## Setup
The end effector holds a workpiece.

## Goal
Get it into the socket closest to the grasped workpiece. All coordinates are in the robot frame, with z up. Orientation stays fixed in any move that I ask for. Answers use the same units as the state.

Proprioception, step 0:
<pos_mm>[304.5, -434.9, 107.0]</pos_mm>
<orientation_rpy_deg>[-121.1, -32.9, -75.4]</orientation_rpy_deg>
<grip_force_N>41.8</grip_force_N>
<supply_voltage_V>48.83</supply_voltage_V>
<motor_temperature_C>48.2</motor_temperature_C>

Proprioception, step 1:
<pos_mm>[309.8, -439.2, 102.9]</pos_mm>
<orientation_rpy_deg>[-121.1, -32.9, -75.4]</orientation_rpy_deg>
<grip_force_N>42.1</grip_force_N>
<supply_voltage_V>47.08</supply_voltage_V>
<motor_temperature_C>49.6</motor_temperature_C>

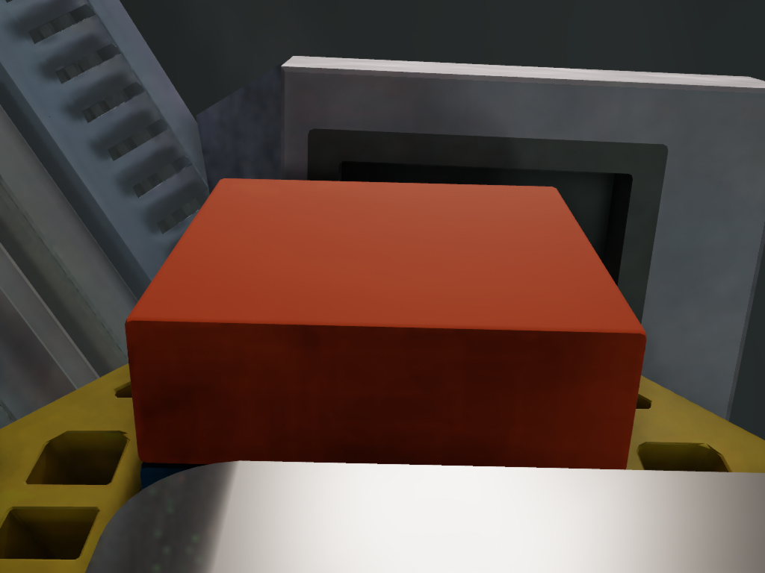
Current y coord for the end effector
-439.2 mm

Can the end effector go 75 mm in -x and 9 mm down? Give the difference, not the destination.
[-75.0, 0.0, -9.0]

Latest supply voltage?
47.08 V
